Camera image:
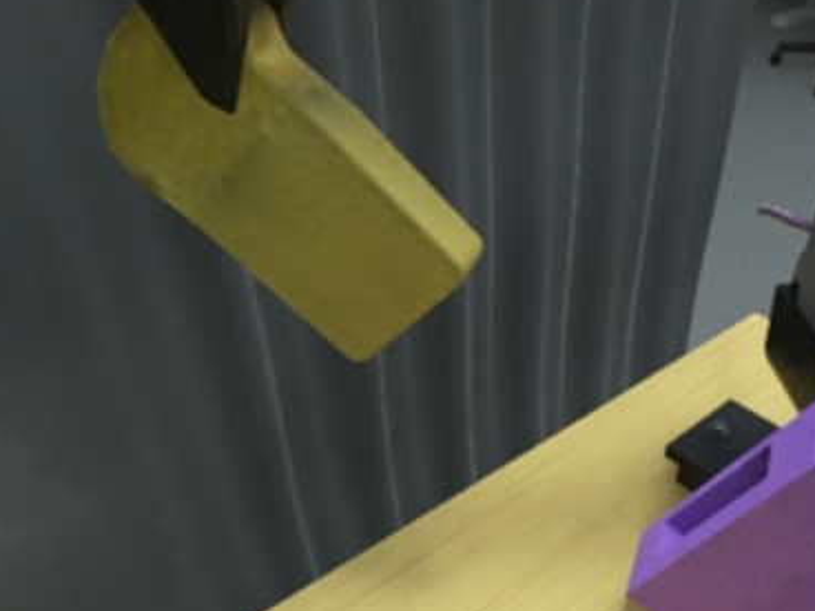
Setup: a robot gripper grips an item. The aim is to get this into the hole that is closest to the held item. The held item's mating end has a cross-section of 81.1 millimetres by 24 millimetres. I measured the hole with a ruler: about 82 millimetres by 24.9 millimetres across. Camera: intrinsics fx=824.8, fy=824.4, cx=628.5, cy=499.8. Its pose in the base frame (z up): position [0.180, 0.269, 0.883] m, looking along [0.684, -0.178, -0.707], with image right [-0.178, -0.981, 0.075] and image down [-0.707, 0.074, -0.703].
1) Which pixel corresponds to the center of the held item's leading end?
(421, 310)

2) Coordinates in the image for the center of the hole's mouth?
(711, 501)

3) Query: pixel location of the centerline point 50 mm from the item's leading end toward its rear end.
(327, 220)

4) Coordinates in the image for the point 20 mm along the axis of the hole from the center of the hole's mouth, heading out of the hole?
(680, 479)

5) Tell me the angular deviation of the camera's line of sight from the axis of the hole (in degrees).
67°

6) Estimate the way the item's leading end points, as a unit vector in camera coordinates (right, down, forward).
[0.65, 0.62, 0.45]

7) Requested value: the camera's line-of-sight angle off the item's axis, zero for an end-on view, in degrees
82°

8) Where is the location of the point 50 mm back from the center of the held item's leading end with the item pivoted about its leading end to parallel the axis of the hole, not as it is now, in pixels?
(317, 235)

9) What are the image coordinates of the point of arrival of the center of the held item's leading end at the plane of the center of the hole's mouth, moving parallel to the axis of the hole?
(703, 512)

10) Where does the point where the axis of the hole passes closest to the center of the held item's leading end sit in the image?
(430, 297)

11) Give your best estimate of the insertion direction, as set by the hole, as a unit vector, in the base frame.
[-0.31, -0.78, -0.55]

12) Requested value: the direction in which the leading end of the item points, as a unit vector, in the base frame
[-0.25, -0.67, -0.70]

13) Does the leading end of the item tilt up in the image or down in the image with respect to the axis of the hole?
down

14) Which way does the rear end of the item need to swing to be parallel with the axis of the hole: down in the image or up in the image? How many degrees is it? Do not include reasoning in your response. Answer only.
down, 8°

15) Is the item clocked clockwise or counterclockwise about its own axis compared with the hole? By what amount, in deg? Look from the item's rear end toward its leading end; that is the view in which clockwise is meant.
0°

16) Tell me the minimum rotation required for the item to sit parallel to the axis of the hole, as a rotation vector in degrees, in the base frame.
[-11, 5, -1]

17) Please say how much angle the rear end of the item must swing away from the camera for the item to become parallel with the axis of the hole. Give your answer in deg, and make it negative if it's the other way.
8

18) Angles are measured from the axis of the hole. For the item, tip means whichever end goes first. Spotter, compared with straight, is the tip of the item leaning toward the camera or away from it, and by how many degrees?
Away from the camera, 8°
